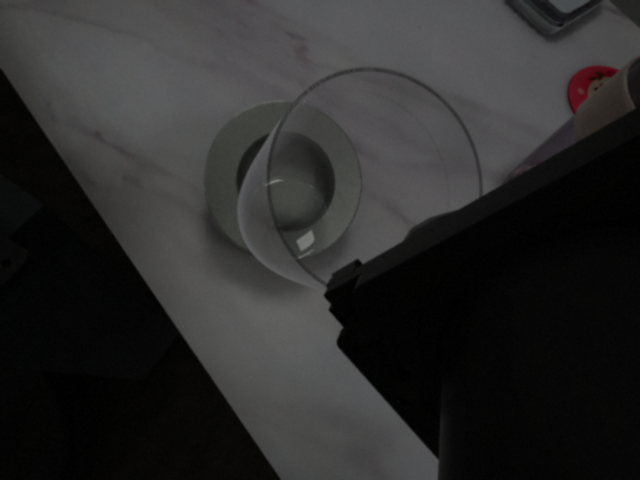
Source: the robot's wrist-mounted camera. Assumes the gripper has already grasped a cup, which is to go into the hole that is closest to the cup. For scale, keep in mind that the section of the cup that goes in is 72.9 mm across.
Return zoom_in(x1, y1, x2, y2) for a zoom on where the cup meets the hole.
zoom_in(150, 50, 420, 320)
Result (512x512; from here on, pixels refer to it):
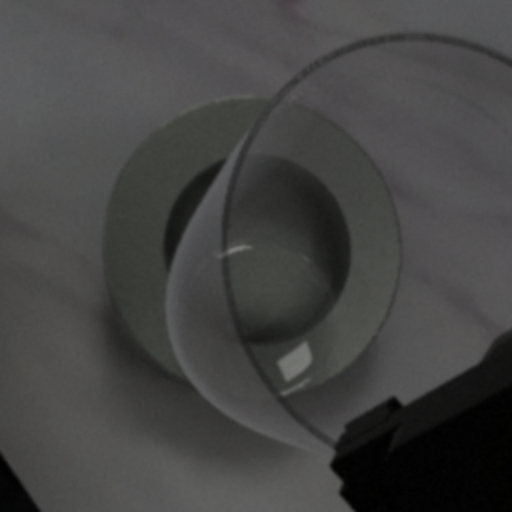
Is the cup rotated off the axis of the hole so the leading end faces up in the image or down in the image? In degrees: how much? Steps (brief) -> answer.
Leading end at (259, 319)
50 mm back along its center line: (294, 307)
If it were straight, that would be at (290, 322)
The difference has a component of 15.2 px up in the image
At about 3.12 px/mm, that's 15.2 / 3.12 = 4.9 mm
Its back end leans asin(4.9 / 50) = 6° that way, so its leading end points down in the image
Final answer: Down, 6 degrees
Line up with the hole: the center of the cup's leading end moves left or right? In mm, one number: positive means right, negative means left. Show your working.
Leading end at (259, 319), hole at (260, 250)
Gap along the axis ≈ 7.9 mm
Pushed straight in, it lands at (255, 318)
Its miss has a component of 5.4 px left
Scale that way ≈ 2.51 px/mm
Offset = 5.4 / 2.51 = 2.2 mm
Final answer: +2.2
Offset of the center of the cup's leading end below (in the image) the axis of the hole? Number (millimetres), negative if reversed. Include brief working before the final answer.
Leading end at (259, 319), hole at (260, 250)
Gap along the axis ≈ 7.9 mm
Pushed straight in, it lands at (255, 318)
Its miss has a component of 68.2 px down in the image
Scale that way ≈ 2.57 px/mm
Offset = 68.2 / 2.57 = 26.5 mm
Final answer: +26.5
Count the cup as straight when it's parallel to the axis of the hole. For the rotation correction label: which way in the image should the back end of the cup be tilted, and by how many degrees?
Left, 2°
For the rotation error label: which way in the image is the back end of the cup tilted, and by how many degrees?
Right, 2°
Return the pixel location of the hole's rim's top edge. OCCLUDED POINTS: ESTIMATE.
(259, 154)
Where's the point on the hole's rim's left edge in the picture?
(163, 248)
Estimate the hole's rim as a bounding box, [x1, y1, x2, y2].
[163, 154, 350, 345]
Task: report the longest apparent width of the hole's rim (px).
193 px
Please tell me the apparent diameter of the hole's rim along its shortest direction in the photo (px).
185 px
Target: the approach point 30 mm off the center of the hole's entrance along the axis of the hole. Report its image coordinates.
(277, 245)
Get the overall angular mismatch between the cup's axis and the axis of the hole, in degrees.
6 degrees
